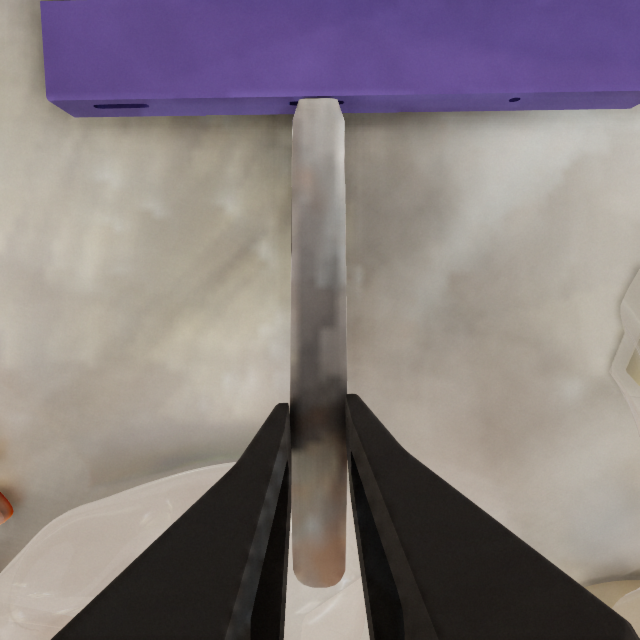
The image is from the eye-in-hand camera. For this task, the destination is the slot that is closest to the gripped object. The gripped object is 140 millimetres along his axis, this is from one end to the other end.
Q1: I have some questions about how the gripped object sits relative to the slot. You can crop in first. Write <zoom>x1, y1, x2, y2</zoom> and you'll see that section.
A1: <zoom>210, 60, 440, 290</zoom>
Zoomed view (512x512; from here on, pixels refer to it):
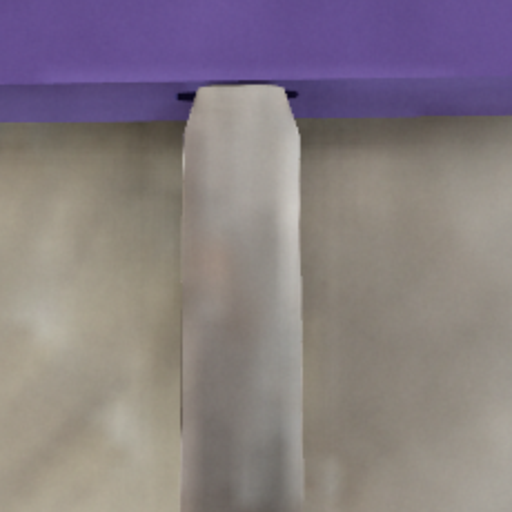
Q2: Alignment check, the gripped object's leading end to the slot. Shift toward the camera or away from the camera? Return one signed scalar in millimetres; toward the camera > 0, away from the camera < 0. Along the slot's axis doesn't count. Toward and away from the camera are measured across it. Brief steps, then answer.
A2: Leading end at (240, 85), slot at (236, 95)
Gap along the axis ≈ 0.6 mm
Pushed straight in, it lands at (240, 79)
Its miss has a component of 16.6 px toward the camera
Scale that way ≈ 4.47 px/mm
Offset = 16.6 / 4.47 = 3.7 mm
=> -3.7
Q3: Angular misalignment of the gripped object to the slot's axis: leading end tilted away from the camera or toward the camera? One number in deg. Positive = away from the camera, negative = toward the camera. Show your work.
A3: If it were straight, the gripped object would be seen about 68° from end-on
It's seen about 83° from end-on
Its rear end leans 83 - 68 = 15° away from the camera, so its leading end points toward the camera
=> -15
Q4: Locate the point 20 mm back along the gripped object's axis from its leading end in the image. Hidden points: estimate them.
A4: (241, 308)
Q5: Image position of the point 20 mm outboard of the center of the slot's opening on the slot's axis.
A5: (237, 306)
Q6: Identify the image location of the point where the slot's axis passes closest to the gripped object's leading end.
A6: (236, 101)
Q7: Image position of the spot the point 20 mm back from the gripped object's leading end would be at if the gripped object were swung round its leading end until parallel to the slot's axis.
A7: (242, 305)
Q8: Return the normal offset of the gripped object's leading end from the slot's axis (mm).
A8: 3.7
